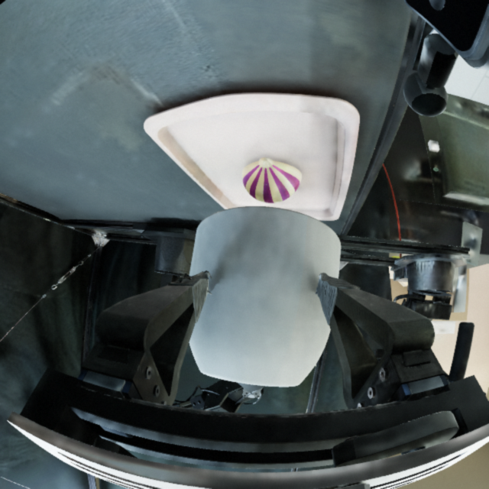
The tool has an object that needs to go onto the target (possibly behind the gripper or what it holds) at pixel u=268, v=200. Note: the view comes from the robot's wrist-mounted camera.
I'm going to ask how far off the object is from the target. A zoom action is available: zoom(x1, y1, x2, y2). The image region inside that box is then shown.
zoom(170, 180, 370, 380)
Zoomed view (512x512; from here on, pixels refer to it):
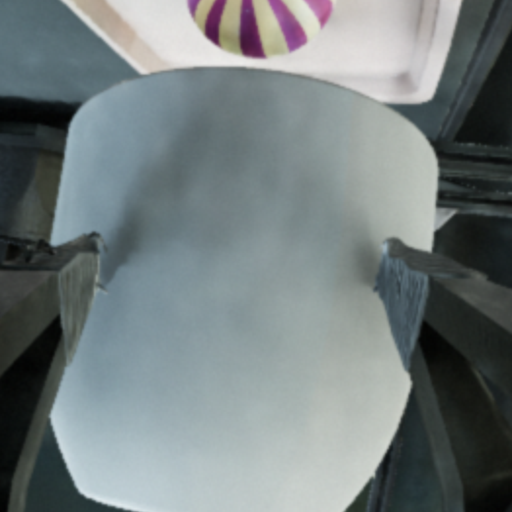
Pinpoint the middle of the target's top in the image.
[253, 53]
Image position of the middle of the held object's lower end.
[251, 169]
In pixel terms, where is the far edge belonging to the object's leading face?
[242, 232]
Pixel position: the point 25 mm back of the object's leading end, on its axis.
[243, 238]
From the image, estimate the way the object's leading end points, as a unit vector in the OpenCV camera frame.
[0.14, -0.89, 0.43]
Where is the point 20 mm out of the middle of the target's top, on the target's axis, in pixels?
[247, 106]
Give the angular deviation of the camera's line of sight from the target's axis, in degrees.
69
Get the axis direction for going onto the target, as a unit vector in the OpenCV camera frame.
[0.13, -0.97, 0.18]
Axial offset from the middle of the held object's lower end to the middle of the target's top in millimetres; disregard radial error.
41.4 mm
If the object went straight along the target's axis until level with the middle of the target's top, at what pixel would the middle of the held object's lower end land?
[264, 54]
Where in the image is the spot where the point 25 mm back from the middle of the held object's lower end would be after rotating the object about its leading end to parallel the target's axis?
[242, 242]
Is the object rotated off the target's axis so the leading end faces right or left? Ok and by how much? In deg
0°
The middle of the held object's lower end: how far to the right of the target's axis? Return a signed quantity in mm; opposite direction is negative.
3.9
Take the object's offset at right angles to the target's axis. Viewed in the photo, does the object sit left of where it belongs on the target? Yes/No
No
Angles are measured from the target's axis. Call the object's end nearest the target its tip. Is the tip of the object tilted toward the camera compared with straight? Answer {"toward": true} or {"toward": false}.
{"toward": false}
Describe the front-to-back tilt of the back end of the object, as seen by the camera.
Leaning toward the camera
